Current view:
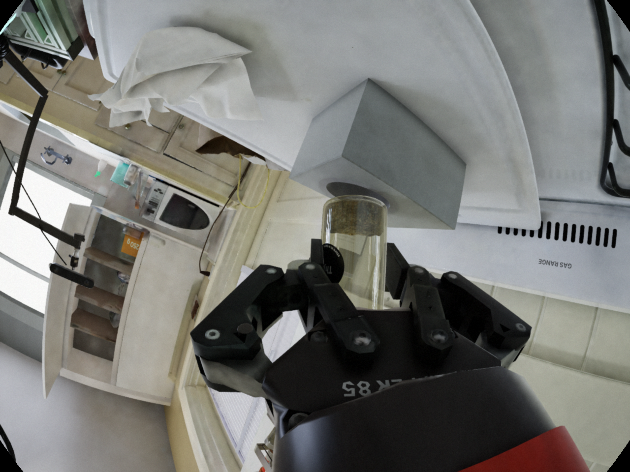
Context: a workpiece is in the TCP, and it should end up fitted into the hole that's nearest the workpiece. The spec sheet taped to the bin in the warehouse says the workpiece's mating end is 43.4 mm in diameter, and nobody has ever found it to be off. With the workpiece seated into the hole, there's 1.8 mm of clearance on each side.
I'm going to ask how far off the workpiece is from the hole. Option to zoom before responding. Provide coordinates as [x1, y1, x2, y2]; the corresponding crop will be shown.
[290, 140, 470, 320]
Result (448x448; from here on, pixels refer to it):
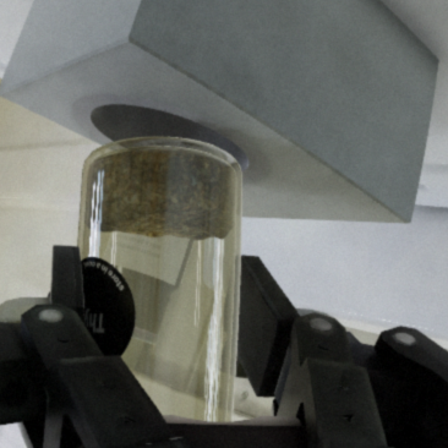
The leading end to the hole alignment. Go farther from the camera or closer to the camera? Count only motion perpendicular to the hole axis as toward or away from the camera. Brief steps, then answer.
Leading end at [162, 157], hole at [168, 141]
Gap along the axis ≈ 6.5 mm
Pushed straight in, it lands at [169, 135]
Its miss has a component of 6.4 px closer to the camera
Scale that way ≈ 1.09 px/mm
Offset = 6.4 / 1.09 = 5.9 mm
=> farther
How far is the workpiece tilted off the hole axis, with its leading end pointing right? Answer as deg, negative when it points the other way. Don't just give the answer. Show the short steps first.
Leading end at [162, 157]
50 mm back along its center line: [153, 343]
If it were straight, that would be at [104, 333]
The difference has a component of 49.7 px right
At about 3.83 px/mm, that's 49.7 / 3.83 = 13.0 mm
Its tail end leans asin(13.0 / 50) = 15° that way, so its leading end points left
=> -15
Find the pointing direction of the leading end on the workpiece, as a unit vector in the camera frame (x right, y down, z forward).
[0.07, -0.98, 0.16]
